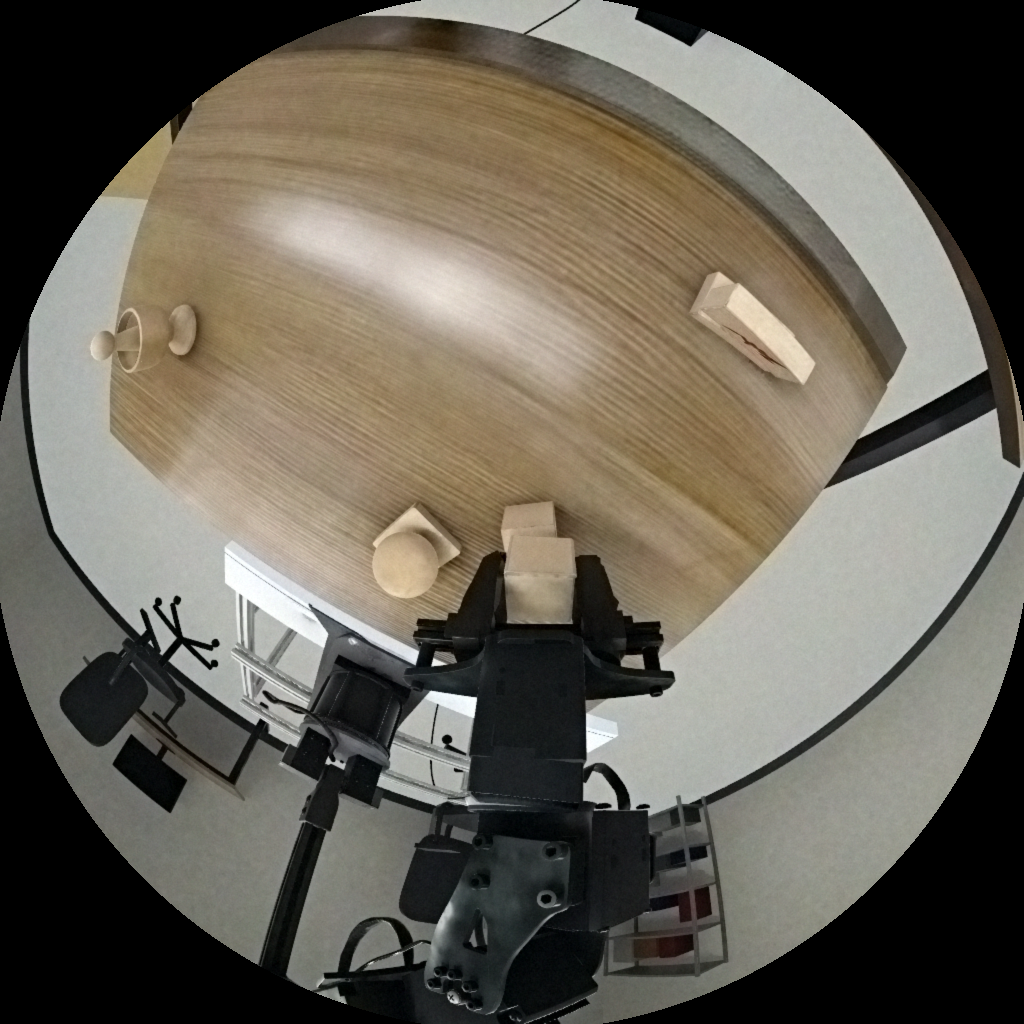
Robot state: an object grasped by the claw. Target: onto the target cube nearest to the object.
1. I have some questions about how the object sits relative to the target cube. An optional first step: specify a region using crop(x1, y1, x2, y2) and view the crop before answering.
crop(470, 480, 640, 650)
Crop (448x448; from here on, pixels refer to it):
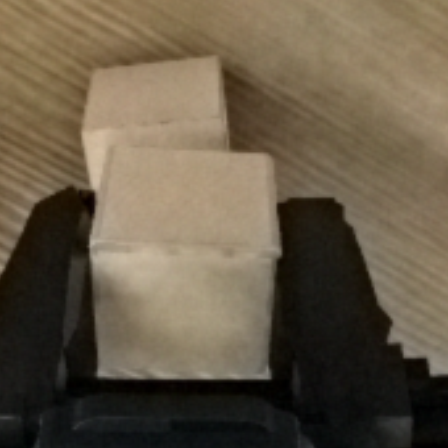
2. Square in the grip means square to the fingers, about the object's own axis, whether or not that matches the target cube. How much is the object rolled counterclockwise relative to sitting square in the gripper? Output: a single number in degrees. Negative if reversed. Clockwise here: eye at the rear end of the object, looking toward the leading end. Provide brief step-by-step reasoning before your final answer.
Across its leading end, its midline runs from [105, 210] to [267, 219]
Square in the fingers, that would run from [105, 214] to [268, 215]
So it's rolled about 4° clockwise
Answer: -4
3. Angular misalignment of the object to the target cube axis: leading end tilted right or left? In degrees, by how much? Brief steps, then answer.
Leading end at [186, 215]
20 mm back along its center line: [184, 283]
If it were straight, that would be at [185, 281]
The difference has a component of 1.5 px left
At about 5.71 px/mm, that's 1.5 / 5.71 = 0.3 mm
Its rear end leans asin(0.3 / 20) = 1° that way, so its leading end points right
Answer: 1° right
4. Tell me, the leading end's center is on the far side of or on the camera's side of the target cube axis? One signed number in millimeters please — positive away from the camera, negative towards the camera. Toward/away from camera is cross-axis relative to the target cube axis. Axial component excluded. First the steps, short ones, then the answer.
Leading end at [186, 215], target cube at [160, 181]
Gap along the axis ≈ 21.1 mm
Pushed straight on, it lands at [187, 157]
Its miss has a component of 24.9 px towards the camera
Scale that way ≈ 3.95 px/mm
Offset = 24.9 / 3.95 = 6.3 mm
Answer: -6.3
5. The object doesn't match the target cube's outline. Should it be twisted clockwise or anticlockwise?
anticlockwise
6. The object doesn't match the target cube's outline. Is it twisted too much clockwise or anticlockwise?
clockwise
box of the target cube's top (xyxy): [78, 115, 237, 241]
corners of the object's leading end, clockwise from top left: [106, 143], [277, 152], [259, 279], [104, 270]
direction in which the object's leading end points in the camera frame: [0.09, -0.48, 0.87]
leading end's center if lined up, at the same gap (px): [157, 240]
